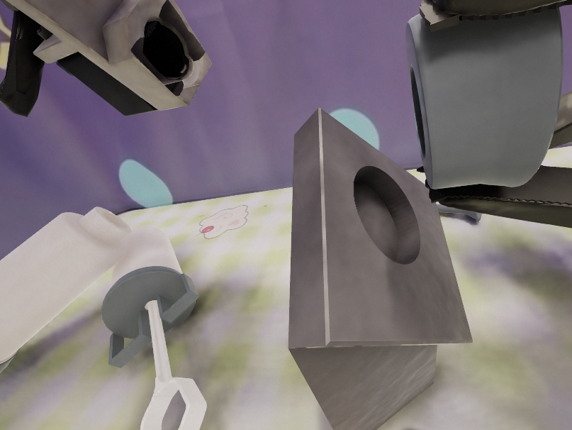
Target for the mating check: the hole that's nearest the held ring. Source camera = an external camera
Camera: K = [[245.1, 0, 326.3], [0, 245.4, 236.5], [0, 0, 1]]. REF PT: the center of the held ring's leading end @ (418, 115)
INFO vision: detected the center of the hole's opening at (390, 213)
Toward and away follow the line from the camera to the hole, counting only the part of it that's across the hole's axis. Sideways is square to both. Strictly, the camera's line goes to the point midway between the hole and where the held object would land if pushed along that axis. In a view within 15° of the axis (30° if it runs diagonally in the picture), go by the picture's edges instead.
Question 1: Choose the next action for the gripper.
Tilt the held ring's rear end 18.6° up in the image and 20.0° towards the camera, pivoting on its leading end. Shift the held ring 17 mm down in the image and 16 mm away from the camera. Then guide it straight in.
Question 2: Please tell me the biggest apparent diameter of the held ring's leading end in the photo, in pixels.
172 px
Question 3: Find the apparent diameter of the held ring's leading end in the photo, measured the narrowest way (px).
11 px
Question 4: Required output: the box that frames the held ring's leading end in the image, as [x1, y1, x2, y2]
[404, 20, 431, 190]
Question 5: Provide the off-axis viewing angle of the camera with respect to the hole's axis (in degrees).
62.6°
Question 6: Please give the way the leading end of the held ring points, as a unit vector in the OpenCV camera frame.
[-0.92, 0.16, 0.35]
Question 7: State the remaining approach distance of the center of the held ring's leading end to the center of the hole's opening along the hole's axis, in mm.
24 mm
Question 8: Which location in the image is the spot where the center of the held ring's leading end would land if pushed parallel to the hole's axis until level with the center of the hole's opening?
(336, 176)
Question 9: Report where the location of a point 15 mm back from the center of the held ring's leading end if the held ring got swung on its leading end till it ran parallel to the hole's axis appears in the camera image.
(501, 52)
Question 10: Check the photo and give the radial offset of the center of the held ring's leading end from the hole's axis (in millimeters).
24 mm
